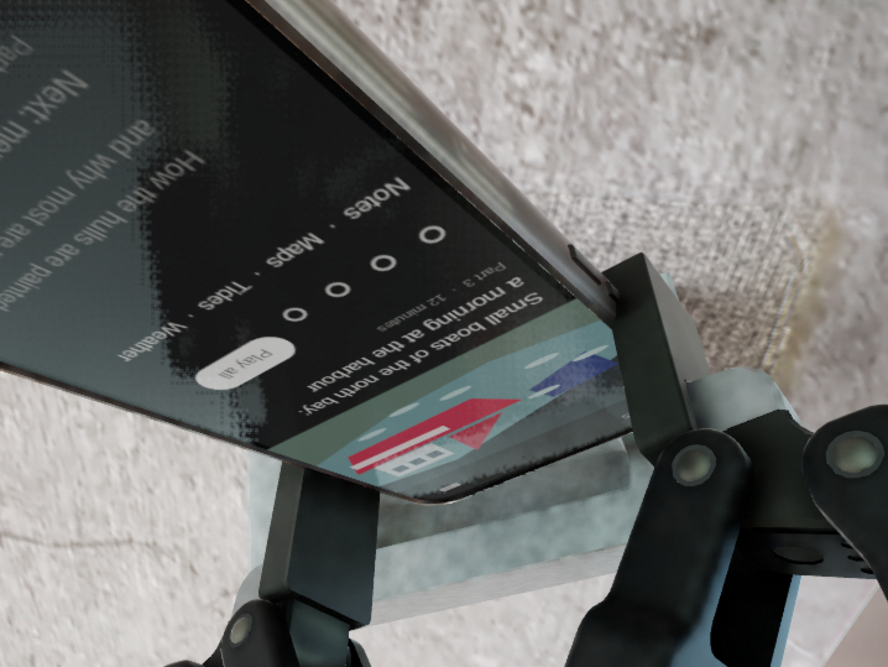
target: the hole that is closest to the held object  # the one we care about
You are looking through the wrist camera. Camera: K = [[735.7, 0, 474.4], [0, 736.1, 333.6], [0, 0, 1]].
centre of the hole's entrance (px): (471, 494)
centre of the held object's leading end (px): (556, 444)
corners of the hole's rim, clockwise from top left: (327, 502), (619, 425), (636, 486), (331, 560)
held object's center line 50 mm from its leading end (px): (425, 372)
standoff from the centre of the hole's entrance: 7.8 mm
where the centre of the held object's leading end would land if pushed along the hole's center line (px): (564, 453)

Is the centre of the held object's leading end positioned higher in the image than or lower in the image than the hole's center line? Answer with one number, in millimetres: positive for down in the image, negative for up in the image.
-8.2

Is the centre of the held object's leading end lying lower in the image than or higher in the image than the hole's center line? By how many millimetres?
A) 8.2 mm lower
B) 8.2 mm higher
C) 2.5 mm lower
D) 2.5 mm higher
B

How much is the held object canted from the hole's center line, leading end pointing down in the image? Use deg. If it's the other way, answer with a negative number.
1

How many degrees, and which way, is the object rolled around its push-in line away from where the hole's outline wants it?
2° counterclockwise.

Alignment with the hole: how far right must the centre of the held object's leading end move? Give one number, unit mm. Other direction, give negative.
-23.5

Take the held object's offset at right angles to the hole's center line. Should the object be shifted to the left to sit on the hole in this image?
Yes

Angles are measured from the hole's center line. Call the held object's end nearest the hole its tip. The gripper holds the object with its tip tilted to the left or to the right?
The tip is tilted to the right.
